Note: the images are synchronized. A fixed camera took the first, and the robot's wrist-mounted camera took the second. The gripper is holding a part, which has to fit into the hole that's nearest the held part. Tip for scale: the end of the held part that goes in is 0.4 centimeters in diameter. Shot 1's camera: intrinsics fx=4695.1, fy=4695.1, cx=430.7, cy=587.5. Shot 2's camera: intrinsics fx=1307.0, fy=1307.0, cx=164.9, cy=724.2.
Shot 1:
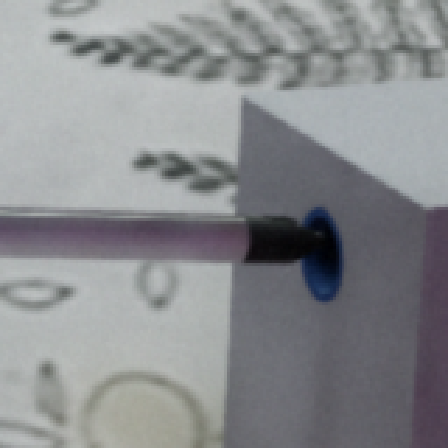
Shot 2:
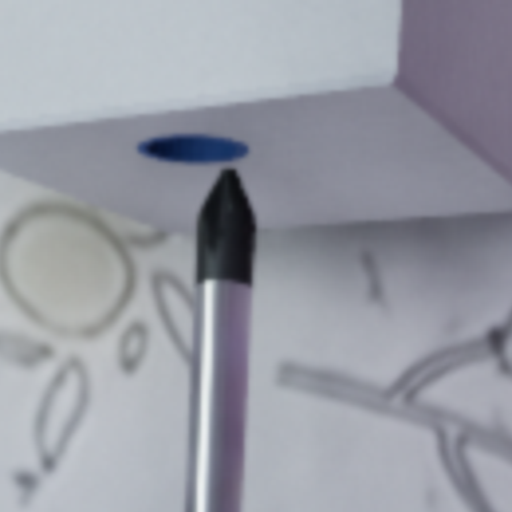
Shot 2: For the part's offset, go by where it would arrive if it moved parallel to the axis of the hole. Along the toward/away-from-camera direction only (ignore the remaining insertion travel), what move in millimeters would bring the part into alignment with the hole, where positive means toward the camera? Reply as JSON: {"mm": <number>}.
{"mm": -4.2}
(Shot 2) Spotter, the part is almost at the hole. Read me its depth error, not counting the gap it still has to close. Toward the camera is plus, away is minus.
+4.2 mm
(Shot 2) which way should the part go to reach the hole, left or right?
left
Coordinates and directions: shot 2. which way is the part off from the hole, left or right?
right
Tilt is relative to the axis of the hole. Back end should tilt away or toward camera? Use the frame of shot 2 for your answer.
away
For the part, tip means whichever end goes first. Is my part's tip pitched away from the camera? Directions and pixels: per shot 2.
Yes.
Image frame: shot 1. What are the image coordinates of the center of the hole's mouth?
[321, 255]
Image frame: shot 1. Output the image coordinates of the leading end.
[320, 241]
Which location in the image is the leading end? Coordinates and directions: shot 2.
[229, 171]
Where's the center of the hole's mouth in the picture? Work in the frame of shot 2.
[192, 149]
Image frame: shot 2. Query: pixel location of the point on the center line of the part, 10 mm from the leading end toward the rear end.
[221, 322]
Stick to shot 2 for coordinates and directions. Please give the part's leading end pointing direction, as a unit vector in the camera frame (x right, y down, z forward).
[0.05, -1.00, -0.06]
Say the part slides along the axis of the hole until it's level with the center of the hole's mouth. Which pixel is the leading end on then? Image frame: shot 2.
[230, 134]
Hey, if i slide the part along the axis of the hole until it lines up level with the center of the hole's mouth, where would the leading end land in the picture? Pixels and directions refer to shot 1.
[345, 239]
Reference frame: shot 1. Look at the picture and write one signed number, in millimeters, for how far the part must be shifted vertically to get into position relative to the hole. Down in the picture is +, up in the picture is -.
+1.1 mm
